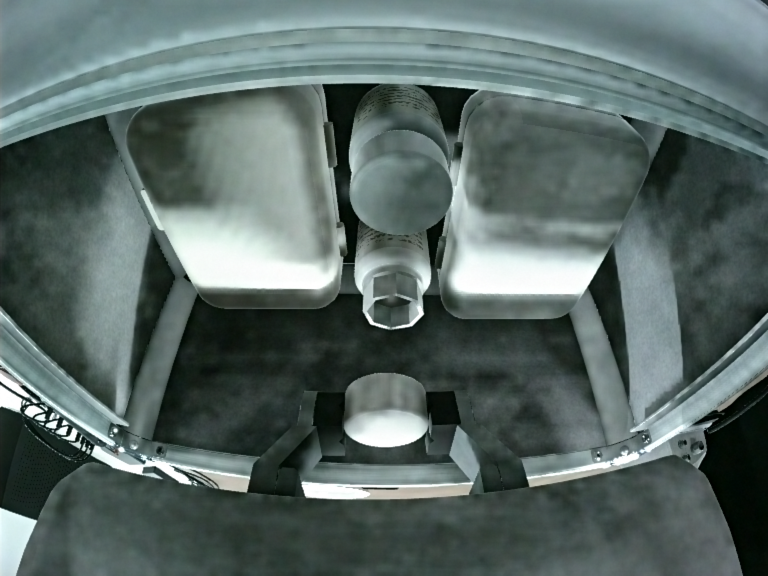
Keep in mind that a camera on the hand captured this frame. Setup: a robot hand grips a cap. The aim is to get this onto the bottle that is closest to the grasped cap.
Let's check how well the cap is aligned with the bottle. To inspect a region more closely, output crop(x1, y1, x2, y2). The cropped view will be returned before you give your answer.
crop(260, 240, 480, 460)
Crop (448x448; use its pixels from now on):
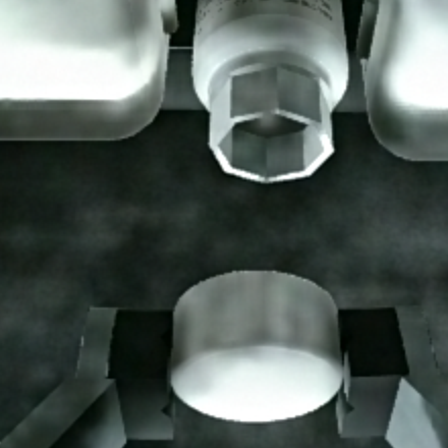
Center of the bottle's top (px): (271, 148)
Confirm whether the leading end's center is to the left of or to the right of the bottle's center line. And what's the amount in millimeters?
Left, 3.2 mm
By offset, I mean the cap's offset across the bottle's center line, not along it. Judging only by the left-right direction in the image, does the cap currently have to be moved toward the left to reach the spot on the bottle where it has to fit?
No
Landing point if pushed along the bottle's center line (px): (255, 168)
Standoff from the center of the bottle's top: 33.0 mm
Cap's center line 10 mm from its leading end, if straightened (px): (255, 369)
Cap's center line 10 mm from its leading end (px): (256, 365)
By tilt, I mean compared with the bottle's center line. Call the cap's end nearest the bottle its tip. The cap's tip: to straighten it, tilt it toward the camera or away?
Toward, by 9.5°.
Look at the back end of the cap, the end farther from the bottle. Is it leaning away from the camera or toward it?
Toward it
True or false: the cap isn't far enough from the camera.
False
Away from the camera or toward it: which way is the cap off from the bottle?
away
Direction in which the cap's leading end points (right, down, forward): [-0.01, -0.65, 0.76]
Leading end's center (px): (255, 317)
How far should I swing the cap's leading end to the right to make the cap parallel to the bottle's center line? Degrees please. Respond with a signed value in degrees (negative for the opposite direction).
0.7
